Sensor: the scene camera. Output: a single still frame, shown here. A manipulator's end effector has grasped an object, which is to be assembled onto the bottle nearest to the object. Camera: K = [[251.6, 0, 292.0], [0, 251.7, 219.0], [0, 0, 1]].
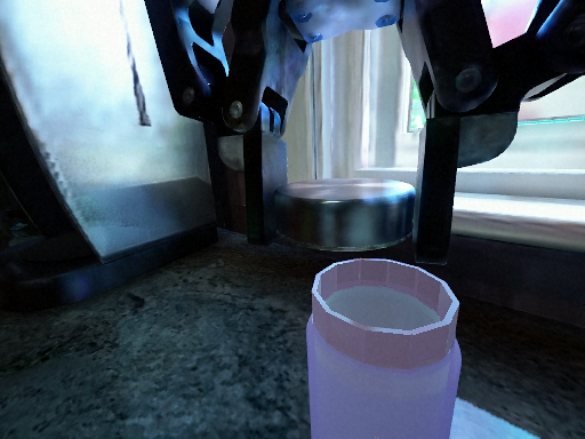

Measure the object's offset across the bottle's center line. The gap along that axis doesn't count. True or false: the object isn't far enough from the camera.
False
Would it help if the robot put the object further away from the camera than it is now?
No
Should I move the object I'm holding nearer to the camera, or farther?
I should move it nearer.
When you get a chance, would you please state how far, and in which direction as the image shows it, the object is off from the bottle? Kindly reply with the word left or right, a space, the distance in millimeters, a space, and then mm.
left 12 mm
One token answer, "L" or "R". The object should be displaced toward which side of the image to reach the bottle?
R
